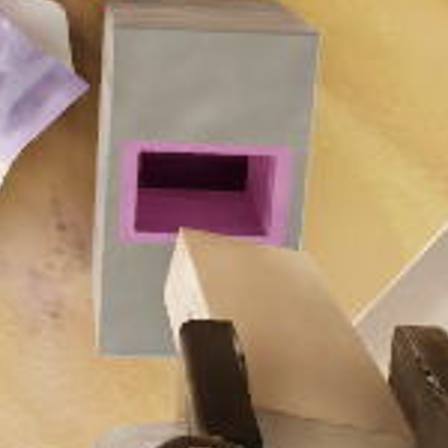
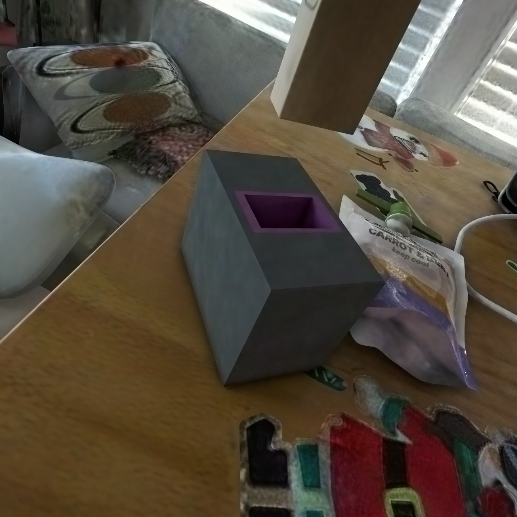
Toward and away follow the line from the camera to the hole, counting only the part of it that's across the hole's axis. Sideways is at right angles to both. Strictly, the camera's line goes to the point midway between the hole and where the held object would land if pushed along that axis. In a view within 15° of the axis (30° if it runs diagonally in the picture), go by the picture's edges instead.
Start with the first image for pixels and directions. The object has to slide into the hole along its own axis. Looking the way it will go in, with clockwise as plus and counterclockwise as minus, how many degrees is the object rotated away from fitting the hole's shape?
+10°
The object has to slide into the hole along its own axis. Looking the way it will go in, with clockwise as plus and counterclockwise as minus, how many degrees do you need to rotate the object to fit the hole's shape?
-10°
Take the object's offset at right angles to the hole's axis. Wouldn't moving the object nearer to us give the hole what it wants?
Yes
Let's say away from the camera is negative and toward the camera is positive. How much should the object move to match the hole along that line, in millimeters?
+6.5 mm
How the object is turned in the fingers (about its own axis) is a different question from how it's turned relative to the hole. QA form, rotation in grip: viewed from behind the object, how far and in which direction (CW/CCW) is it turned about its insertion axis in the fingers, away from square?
11° CW
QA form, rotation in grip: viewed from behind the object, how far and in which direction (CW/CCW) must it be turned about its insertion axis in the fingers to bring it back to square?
11° CCW
